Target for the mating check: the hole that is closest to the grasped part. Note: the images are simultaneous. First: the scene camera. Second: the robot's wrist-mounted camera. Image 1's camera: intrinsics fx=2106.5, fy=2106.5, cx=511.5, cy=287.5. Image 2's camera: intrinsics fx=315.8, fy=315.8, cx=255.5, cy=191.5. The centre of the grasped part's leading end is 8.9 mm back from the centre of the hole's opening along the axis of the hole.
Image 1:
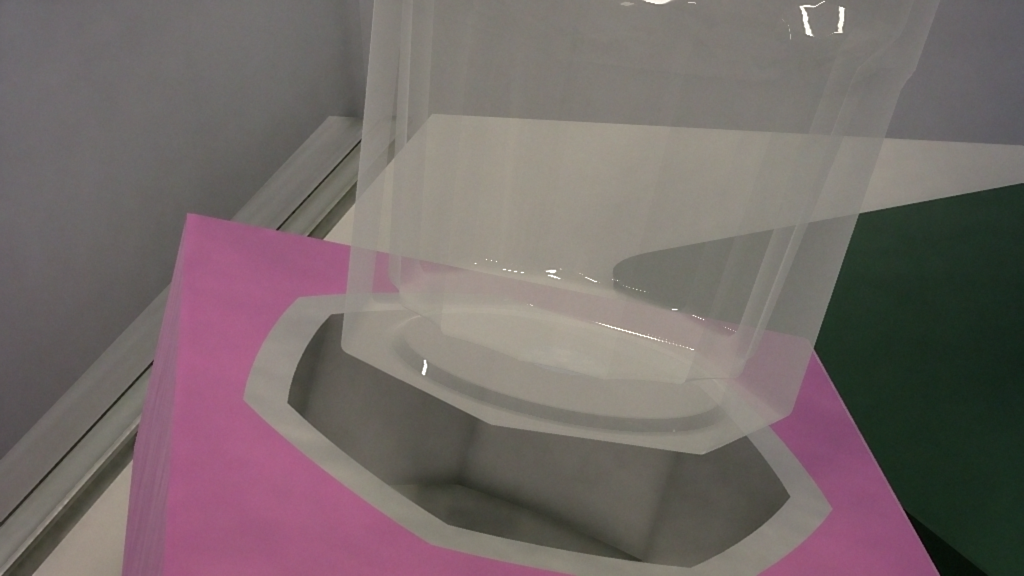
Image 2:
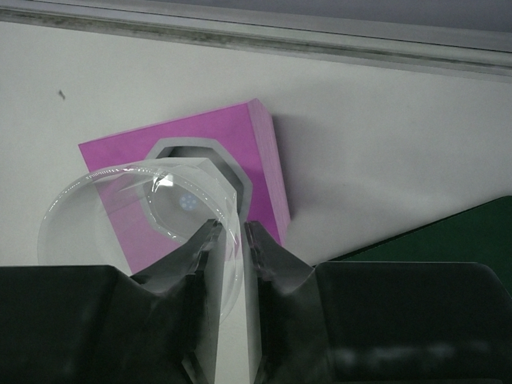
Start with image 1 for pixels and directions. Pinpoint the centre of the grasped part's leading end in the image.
x=560, y=369

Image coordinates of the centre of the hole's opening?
x=538, y=422

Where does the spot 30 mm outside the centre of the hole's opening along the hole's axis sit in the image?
x=595, y=236

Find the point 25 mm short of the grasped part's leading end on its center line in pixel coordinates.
x=596, y=202

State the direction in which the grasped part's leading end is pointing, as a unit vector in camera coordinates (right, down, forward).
[-0.19, 0.95, 0.25]

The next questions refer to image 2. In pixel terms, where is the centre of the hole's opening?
x=192, y=195

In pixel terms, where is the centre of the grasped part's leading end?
x=188, y=201

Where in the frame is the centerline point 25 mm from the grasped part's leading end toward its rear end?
x=179, y=213

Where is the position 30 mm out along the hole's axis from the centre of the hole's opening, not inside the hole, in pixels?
x=176, y=212

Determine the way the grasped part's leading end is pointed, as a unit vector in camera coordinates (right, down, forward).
[0.02, -0.27, 0.96]

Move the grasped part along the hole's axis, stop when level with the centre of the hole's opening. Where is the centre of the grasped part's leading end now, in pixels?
x=193, y=196

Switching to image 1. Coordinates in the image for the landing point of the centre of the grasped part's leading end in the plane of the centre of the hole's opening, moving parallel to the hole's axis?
x=544, y=423

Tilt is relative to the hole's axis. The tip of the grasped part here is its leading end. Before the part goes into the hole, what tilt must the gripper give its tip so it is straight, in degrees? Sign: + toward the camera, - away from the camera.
-7°

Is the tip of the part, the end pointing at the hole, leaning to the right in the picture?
Yes

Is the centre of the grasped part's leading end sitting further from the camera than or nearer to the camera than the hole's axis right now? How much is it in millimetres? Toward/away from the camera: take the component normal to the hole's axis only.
0.4 mm further

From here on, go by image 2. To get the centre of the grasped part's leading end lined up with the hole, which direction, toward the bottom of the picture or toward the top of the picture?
Up

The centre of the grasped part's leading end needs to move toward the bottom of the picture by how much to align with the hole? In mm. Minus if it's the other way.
-0.9
